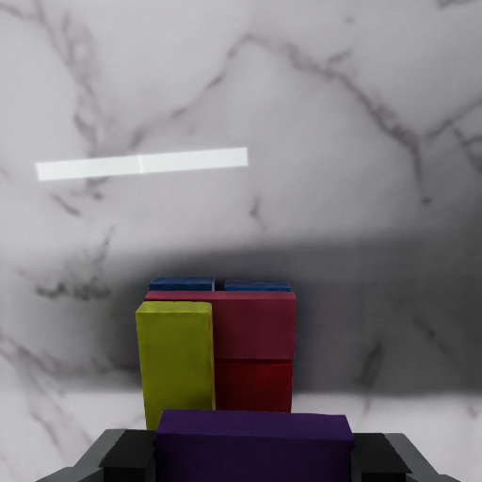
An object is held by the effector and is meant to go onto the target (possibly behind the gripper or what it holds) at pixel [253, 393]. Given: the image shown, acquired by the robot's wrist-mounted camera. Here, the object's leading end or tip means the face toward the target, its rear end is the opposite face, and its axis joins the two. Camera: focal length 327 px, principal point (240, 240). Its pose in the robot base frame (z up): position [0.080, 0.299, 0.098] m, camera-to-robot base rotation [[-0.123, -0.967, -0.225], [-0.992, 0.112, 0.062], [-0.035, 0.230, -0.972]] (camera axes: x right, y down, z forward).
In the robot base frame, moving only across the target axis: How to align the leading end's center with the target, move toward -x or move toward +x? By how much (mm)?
0 mm
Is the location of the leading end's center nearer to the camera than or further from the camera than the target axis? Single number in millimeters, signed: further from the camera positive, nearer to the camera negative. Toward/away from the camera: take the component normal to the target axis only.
0
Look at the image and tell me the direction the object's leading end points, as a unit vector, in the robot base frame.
[0.08, -0.01, -1.00]
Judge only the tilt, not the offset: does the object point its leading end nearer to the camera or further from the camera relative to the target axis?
nearer
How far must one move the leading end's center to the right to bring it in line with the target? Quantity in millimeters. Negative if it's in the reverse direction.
0
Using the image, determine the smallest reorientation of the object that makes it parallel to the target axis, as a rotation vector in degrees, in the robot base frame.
[0, 4, 0]
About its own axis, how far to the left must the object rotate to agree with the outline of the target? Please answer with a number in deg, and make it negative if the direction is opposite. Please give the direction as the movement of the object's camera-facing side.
1.3
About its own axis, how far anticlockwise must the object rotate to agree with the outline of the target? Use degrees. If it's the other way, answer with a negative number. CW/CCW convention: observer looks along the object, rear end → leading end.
1.3
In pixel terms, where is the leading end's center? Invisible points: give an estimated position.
(253, 442)
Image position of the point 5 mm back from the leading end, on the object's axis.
(253, 461)
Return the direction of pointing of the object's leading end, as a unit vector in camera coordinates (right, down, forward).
[0.03, -0.30, 0.95]
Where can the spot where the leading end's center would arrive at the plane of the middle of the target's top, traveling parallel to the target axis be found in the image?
(252, 392)
